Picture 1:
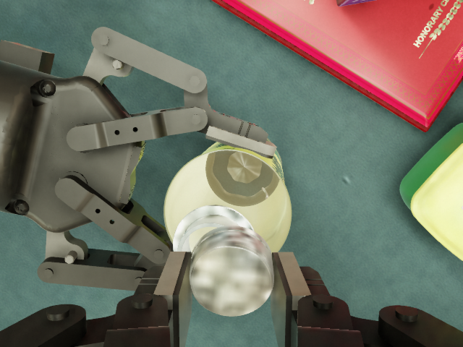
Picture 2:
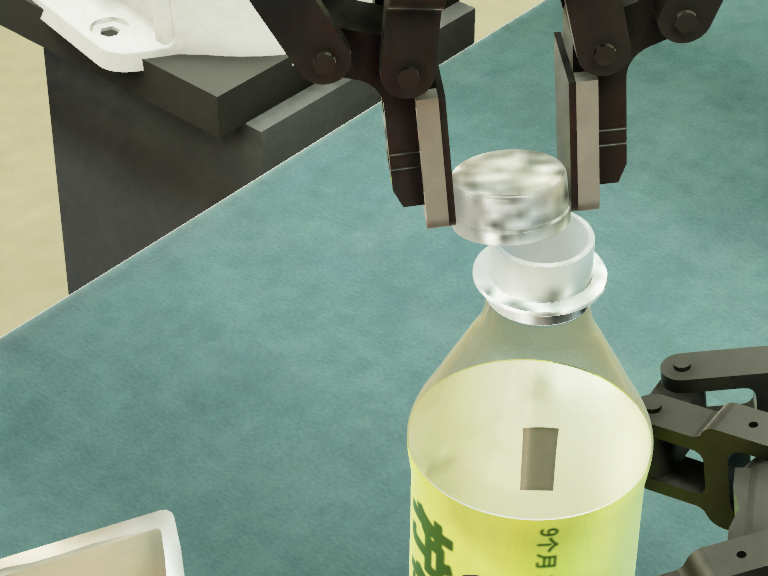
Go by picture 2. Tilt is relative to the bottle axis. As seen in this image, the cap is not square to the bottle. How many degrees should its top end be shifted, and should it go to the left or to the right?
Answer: 5 degrees, to the right

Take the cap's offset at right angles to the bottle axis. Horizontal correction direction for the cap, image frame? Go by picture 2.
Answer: right

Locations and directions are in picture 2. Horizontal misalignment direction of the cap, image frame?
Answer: left

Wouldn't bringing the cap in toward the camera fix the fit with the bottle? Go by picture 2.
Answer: No

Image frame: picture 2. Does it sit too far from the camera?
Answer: No.

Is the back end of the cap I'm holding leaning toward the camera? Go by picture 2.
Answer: No.

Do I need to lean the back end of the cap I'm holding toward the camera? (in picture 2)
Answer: Yes.

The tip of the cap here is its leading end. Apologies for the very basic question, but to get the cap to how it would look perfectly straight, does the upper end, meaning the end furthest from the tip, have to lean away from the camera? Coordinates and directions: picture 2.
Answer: No
